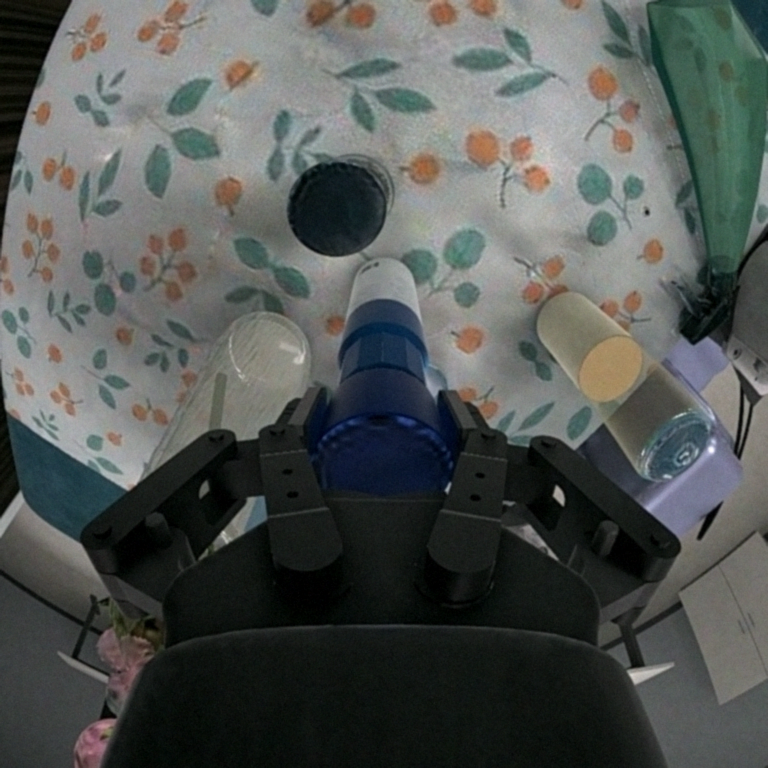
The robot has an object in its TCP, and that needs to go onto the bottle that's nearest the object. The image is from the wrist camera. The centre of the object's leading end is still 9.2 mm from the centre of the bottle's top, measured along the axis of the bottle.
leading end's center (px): [381, 417]
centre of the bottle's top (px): [382, 403]
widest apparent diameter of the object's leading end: 110 px
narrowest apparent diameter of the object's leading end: 91 px
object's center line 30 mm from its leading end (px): [381, 465]
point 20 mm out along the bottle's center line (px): [381, 433]
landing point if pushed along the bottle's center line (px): [382, 404]
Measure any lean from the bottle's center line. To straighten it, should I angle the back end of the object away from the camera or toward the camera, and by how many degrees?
Away from the camera, 3.4 degrees
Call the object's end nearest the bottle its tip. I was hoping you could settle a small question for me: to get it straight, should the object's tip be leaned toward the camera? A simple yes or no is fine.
Yes
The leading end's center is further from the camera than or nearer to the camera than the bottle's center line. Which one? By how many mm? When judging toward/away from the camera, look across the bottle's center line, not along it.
further, 0.3 mm
